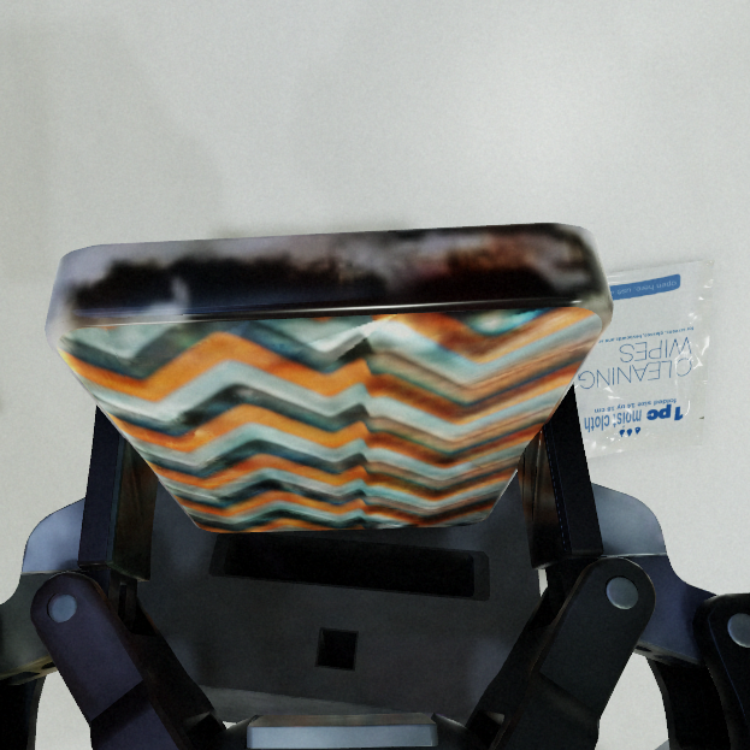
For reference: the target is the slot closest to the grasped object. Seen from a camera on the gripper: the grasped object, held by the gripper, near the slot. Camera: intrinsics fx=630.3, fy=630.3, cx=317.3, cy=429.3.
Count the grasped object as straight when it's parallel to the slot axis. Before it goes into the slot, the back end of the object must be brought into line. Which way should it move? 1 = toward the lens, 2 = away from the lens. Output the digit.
2

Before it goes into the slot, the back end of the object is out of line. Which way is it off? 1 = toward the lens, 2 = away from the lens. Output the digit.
1

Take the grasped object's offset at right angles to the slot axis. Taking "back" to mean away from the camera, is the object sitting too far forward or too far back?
too far back

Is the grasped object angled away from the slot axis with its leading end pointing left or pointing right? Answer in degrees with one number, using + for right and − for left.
-1

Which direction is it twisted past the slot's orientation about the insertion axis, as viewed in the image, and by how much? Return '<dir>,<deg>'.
counterclockwise,7

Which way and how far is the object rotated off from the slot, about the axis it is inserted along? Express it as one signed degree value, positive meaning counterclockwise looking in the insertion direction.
+7°
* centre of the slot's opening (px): (346, 563)
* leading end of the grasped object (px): (340, 506)
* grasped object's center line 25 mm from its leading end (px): (337, 475)
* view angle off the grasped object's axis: 18°
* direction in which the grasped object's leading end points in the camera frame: [0.06, 0.42, 0.90]
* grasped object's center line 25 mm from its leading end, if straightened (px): (334, 457)
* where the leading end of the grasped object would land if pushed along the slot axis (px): (345, 557)
